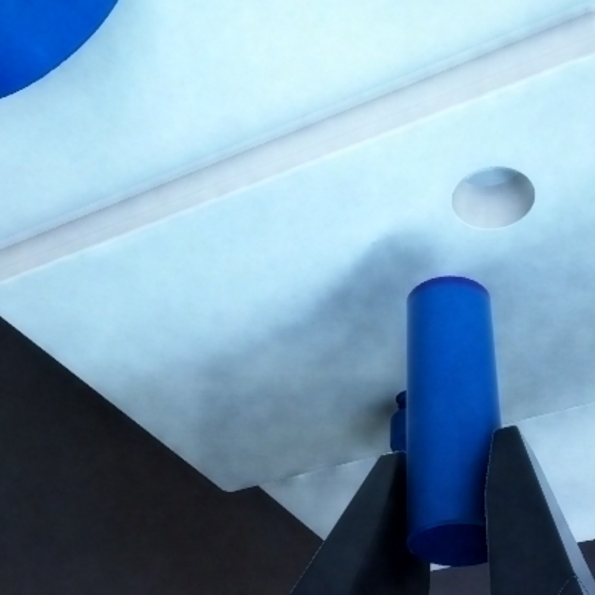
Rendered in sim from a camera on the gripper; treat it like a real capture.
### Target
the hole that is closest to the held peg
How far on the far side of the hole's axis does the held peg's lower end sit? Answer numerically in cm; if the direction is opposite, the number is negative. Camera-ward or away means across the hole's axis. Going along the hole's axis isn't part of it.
0.10
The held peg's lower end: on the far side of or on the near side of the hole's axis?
far side
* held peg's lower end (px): (448, 303)
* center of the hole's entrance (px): (493, 199)
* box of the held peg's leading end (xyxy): [406, 274, 491, 329]
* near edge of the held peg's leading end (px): (444, 274)
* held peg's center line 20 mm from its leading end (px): (452, 390)
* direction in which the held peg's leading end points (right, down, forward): [0.01, -0.79, 0.62]
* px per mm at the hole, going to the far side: 3.6
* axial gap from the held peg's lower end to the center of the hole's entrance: 2.58 cm
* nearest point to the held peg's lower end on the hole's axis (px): (504, 294)
